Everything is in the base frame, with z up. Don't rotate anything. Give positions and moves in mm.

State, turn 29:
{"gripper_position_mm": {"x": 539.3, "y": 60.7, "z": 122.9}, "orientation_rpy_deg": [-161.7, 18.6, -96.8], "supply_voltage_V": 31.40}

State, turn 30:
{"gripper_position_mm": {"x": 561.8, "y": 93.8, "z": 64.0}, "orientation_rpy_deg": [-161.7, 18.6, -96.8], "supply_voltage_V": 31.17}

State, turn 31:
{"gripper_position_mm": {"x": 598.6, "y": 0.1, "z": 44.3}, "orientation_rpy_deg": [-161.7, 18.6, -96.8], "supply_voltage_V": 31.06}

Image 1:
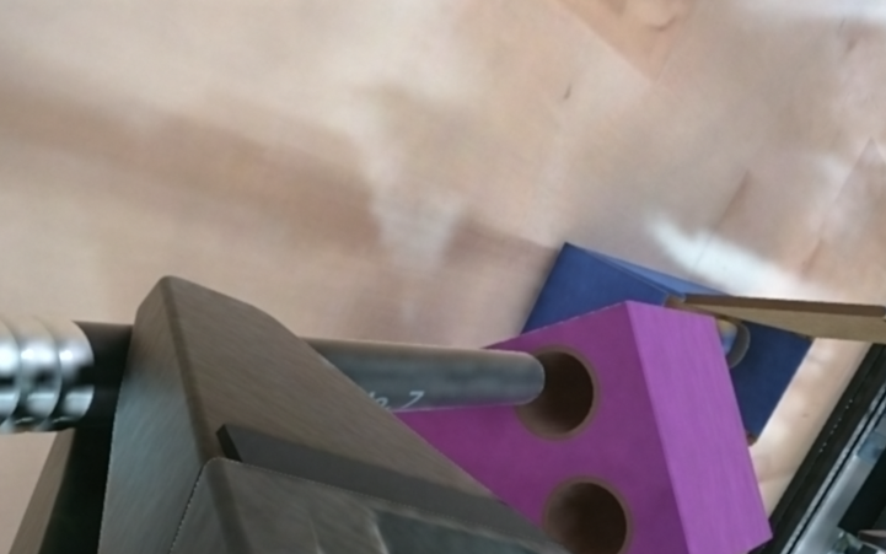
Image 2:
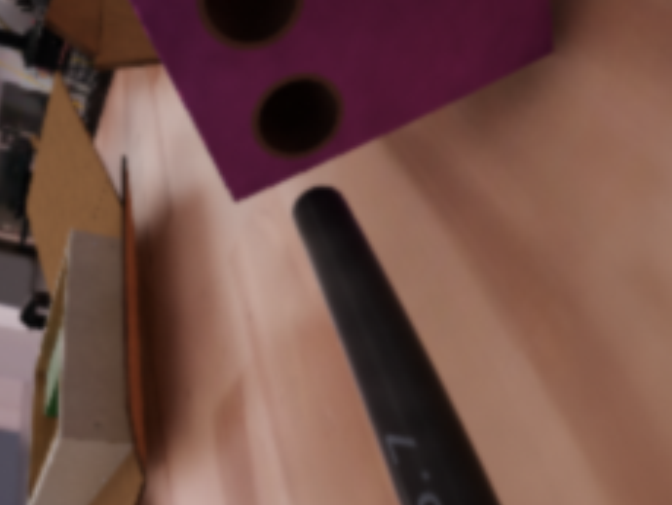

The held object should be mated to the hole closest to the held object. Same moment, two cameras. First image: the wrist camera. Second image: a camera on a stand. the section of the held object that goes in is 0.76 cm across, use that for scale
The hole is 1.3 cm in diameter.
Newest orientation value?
[-161.7, 18.6, -96.8]
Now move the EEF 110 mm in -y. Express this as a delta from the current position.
{"x": 0.0, "y": -110.0, "z": 0.0}
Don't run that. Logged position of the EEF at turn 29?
{"x": 539.3, "y": 60.7, "z": 122.9}
